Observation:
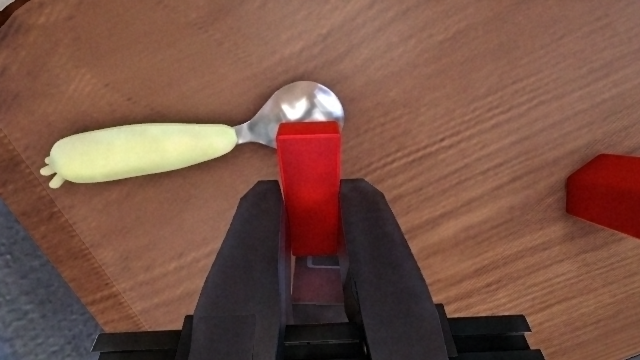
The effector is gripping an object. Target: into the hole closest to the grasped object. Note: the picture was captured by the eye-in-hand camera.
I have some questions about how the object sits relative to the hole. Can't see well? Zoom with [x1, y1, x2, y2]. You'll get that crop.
[190, 60, 430, 300]
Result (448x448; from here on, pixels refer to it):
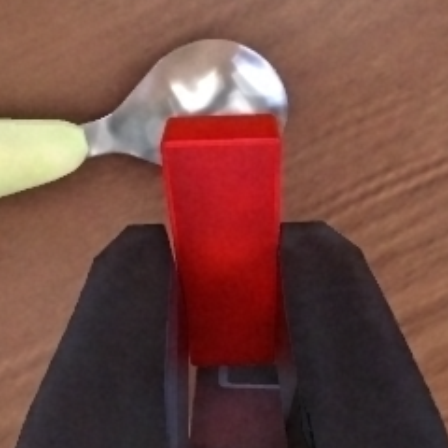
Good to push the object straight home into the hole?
No. Swing the object's back end 4° right and 8° farther from the camera, pivoting on its leading end. Move the object 8 mm right. Then push it straight in.
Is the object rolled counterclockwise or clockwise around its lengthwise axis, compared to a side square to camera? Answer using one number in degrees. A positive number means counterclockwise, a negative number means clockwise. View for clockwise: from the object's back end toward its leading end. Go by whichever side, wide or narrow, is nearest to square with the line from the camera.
-2
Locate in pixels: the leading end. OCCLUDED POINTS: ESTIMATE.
[233, 349]
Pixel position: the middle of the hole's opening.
[273, 364]
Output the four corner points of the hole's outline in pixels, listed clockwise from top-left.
[227, 343], [315, 347], [323, 386], [226, 383]
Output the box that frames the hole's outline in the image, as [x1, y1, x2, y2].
[226, 343, 323, 386]
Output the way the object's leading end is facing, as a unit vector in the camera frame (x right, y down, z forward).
[0.02, 0.80, 0.60]
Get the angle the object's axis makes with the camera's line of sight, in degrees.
38
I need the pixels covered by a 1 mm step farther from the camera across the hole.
3.6
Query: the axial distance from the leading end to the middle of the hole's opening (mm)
4
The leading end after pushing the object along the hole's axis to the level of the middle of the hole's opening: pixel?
[232, 362]
